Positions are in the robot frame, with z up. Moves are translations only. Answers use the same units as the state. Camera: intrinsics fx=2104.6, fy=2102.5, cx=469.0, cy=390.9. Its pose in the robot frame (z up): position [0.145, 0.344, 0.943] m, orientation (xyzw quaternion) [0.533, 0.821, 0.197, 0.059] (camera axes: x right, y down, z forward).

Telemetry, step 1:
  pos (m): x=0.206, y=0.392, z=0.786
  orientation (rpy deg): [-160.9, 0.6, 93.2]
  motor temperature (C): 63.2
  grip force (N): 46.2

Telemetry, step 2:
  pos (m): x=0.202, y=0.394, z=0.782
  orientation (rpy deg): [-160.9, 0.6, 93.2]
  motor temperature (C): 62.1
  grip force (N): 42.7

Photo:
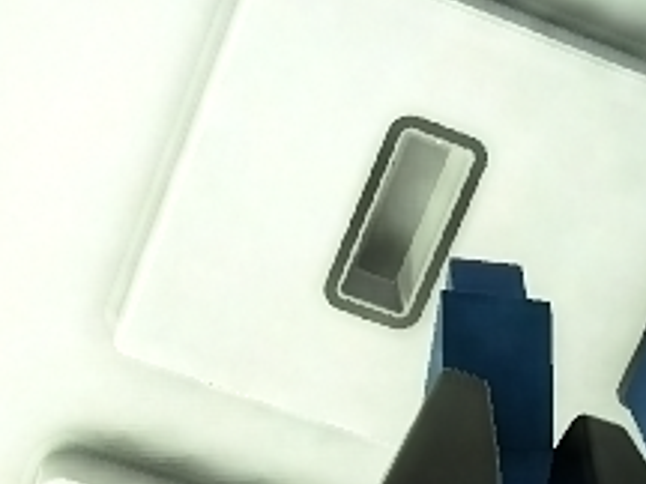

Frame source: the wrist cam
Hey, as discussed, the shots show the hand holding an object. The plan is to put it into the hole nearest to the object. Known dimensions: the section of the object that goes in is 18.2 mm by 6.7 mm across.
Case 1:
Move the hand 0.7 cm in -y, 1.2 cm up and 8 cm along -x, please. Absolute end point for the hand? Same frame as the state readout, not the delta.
x=0.122, y=0.387, z=0.794
